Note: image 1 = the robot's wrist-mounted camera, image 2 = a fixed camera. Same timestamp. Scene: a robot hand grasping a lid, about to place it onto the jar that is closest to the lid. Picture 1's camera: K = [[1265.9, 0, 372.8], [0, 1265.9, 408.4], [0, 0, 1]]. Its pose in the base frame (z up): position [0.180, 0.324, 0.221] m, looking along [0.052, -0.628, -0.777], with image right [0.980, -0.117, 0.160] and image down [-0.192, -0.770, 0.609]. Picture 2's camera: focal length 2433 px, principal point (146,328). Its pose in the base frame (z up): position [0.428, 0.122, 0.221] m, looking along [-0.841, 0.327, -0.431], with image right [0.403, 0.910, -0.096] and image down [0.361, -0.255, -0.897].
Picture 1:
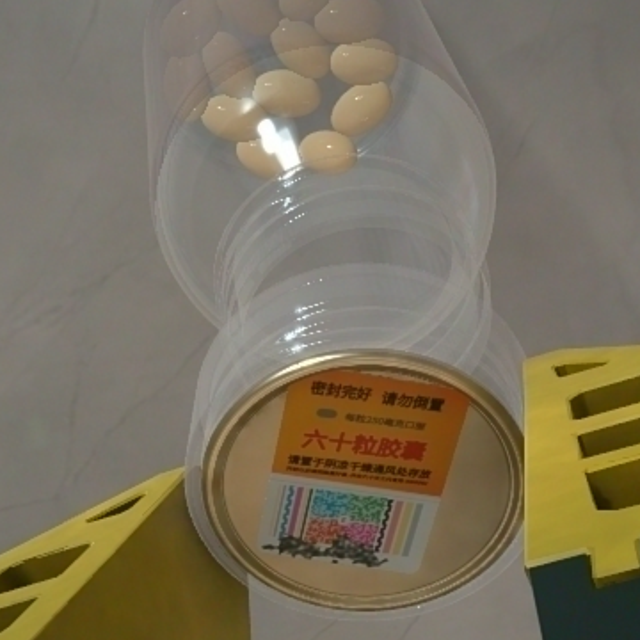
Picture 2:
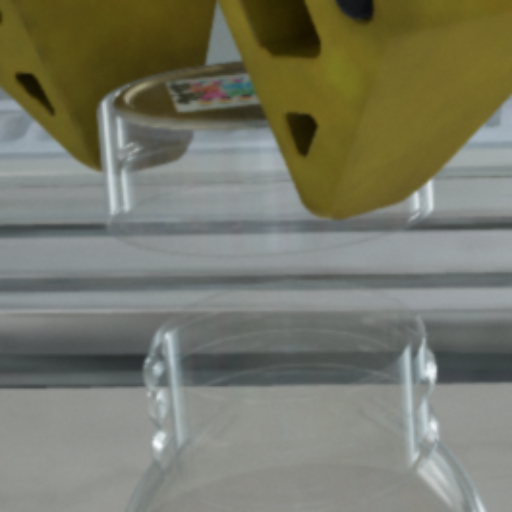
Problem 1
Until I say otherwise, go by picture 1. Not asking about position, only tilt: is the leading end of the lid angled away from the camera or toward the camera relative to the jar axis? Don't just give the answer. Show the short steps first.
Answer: If it were straight, the lid would be seen about 39° from end-on
It's seen about 35° from end-on
Its tail end leans 39 - 35 = 4° toward the camera, so its leading end points away from the camera
Answer: away
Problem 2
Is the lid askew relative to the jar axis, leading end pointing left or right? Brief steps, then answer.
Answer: Leading end at (365,411)
10 mm back along its center line: (366,464)
If it were straight, that would be at (379,467)
The difference has a component of 12.0 px left
At about 9.2 px/mm, that's 12.0 / 9.2 = 1.3 mm
Its tail end leans asin(1.3 / 10) = 7° that way, so its leading end points right
Answer: right
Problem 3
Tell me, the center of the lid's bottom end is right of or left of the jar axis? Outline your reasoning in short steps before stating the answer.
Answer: Leading end at (365,411), jar at (362,332)
Gap along the axis ≈ 15.5 mm
Pushed straight on, it lands at (346,334)
Its miss has a component of 16.1 px left
Scale that way ≈ 8.03 px/mm
Offset = 16.1 / 8.03 = 2.0 mm
Answer: left
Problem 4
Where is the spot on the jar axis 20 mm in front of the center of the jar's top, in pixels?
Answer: (389,432)
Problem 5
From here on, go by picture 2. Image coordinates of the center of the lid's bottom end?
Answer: (270,213)
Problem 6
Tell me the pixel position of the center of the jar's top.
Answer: (286,337)
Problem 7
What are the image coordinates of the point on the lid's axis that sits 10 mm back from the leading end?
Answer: (264,130)
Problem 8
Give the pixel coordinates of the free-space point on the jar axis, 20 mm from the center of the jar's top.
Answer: (274,183)
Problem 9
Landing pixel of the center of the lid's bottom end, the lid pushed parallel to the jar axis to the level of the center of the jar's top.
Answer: (280,331)
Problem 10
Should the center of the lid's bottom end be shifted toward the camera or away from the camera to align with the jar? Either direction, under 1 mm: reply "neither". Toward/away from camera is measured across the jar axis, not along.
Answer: toward
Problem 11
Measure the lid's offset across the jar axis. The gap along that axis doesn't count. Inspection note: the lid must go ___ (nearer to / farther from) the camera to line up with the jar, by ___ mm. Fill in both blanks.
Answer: Nearer to, 1.9 mm
